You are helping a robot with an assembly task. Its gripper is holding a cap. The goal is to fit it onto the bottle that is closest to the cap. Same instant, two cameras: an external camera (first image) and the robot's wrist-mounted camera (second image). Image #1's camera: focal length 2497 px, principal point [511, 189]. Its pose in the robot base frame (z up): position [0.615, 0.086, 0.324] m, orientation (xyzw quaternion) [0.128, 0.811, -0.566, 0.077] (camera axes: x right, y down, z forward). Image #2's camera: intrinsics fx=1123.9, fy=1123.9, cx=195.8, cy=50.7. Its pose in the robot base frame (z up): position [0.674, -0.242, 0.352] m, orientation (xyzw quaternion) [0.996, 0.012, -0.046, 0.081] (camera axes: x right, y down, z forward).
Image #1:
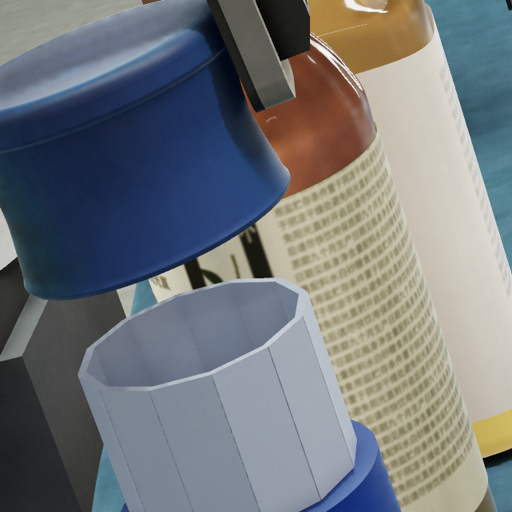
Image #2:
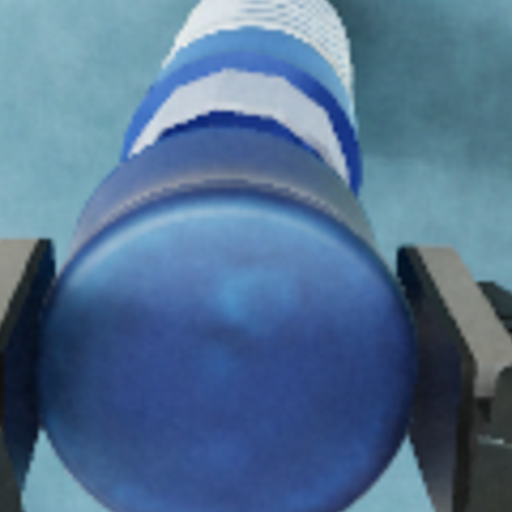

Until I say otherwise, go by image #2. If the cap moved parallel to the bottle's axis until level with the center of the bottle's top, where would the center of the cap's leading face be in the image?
[230, 238]
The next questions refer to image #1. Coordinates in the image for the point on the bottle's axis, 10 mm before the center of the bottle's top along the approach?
[174, 278]
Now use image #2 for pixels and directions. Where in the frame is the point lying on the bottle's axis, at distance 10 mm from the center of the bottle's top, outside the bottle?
[226, 237]
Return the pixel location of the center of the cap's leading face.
[223, 275]
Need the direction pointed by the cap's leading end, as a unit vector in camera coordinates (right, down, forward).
[0.01, -0.21, 0.98]
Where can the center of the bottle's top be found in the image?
[230, 218]
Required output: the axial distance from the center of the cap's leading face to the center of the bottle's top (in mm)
17.3 mm
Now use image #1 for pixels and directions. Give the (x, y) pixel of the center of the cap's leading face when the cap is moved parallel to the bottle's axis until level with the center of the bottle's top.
[192, 325]
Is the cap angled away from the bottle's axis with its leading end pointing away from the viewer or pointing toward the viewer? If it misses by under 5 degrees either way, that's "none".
none
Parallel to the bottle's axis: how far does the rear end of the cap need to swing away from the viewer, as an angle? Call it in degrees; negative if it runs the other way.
-3
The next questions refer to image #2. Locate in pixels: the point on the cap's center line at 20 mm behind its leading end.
[224, 336]
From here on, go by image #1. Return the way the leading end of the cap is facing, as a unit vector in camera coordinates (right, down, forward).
[0.35, 0.89, 0.30]
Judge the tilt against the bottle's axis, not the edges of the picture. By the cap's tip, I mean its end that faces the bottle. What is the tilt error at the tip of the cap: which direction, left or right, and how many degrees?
Right, 4°
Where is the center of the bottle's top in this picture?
[193, 332]
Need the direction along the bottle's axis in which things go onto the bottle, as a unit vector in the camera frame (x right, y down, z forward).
[0.27, 0.90, 0.35]
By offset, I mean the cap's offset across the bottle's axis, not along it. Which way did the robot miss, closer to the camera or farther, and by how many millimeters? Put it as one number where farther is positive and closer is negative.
+3.4 mm
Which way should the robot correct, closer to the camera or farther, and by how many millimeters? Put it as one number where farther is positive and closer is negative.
-3.4 mm
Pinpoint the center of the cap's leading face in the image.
[159, 232]
